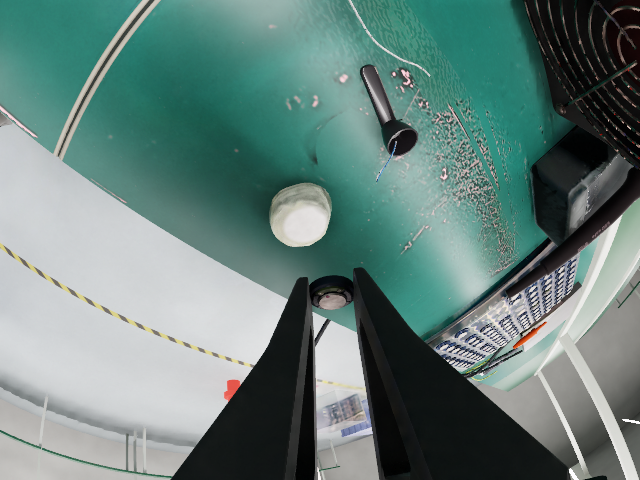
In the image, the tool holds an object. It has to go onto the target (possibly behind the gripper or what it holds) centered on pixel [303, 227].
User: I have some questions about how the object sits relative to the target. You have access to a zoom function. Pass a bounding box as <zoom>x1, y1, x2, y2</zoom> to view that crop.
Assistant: <zoom>210, 150, 380, 320</zoom>
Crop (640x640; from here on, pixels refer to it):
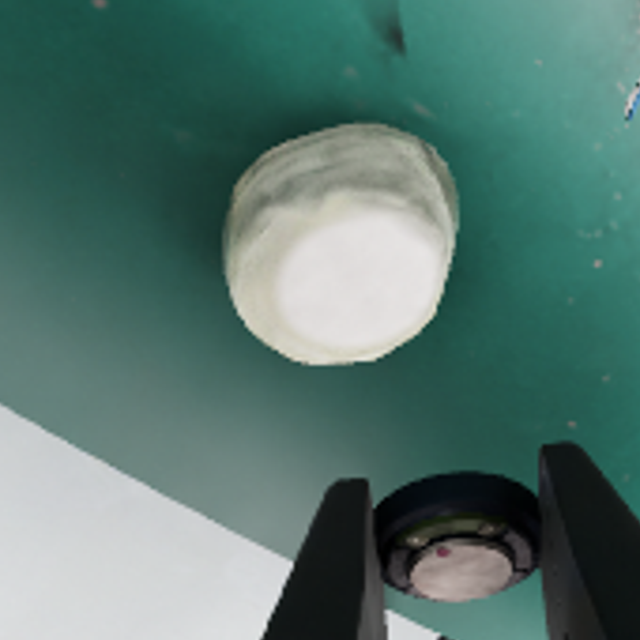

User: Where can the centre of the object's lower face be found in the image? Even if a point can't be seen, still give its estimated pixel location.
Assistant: [456, 527]

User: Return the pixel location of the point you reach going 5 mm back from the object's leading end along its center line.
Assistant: [461, 574]

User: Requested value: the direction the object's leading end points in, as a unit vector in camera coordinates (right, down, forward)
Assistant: [-0.06, -0.70, 0.72]

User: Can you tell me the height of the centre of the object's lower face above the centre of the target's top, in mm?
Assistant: 29 mm

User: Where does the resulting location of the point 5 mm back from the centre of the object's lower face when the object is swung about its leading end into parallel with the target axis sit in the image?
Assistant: [471, 572]

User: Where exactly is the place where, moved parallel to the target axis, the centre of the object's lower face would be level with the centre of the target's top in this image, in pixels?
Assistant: [390, 315]

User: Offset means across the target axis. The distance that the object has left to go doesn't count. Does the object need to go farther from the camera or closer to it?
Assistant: Closer to the camera, by 5 mm.

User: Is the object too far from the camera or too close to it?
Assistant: Too far from the camera, by 5 mm.

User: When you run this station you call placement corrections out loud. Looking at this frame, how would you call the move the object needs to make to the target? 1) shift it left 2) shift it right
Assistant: 1

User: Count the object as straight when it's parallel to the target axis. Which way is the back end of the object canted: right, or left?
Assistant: It's canted left.

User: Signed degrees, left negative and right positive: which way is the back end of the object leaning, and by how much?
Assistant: -9°

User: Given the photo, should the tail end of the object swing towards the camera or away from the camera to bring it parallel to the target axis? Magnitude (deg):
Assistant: towards, 1 degree
